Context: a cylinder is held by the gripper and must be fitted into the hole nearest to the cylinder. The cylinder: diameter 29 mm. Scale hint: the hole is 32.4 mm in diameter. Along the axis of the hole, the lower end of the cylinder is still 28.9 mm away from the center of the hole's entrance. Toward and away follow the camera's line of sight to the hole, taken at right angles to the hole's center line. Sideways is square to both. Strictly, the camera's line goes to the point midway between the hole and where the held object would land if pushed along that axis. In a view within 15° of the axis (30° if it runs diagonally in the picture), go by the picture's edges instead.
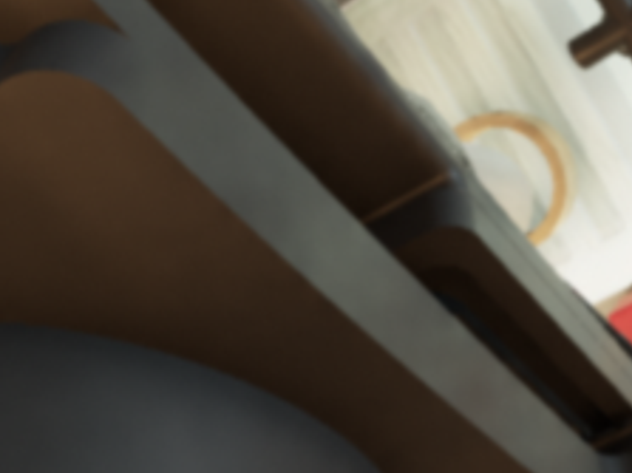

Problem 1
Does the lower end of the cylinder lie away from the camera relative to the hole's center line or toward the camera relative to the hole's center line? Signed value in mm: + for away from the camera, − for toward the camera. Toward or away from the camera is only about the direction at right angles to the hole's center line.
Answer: -3
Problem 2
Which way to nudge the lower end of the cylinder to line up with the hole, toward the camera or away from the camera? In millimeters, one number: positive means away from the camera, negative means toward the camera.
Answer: 3
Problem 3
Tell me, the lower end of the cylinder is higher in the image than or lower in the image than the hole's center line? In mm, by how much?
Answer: 3 mm lower
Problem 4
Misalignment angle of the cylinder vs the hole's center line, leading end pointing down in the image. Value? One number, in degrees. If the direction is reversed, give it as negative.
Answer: 8.6
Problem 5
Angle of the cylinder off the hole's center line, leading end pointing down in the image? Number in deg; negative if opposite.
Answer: 8.6
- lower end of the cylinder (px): [475, 205]
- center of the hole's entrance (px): [495, 186]
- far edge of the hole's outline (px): [445, 207]
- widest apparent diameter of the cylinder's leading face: 117 px
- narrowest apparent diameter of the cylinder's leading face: 111 px
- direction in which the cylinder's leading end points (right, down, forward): [0.35, 0.11, 0.93]
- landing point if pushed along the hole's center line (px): [509, 190]
